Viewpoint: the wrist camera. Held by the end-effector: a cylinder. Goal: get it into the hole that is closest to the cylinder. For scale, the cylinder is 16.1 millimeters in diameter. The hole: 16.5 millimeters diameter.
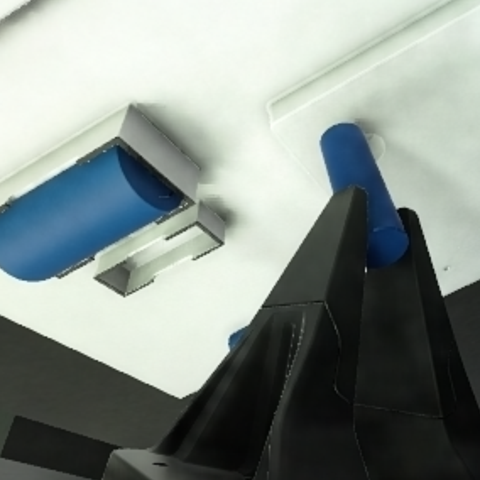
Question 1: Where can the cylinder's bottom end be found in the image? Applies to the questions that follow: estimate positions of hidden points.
[342, 140]
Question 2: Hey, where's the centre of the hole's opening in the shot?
[363, 150]
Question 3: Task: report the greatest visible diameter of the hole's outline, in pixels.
43
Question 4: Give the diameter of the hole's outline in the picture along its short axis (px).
32
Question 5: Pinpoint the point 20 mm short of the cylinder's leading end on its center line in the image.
[355, 177]
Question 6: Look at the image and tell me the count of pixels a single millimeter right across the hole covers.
2.6
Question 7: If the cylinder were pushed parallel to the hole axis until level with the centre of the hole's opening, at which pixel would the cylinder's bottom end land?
[337, 126]
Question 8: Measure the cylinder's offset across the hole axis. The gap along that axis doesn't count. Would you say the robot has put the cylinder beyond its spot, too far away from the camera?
No
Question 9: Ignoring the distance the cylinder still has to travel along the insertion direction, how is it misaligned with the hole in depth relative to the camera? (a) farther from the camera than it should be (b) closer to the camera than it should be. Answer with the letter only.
b
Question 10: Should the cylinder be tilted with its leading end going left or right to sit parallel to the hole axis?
Right
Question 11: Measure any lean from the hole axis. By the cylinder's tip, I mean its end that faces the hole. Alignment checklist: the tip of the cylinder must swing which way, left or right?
right
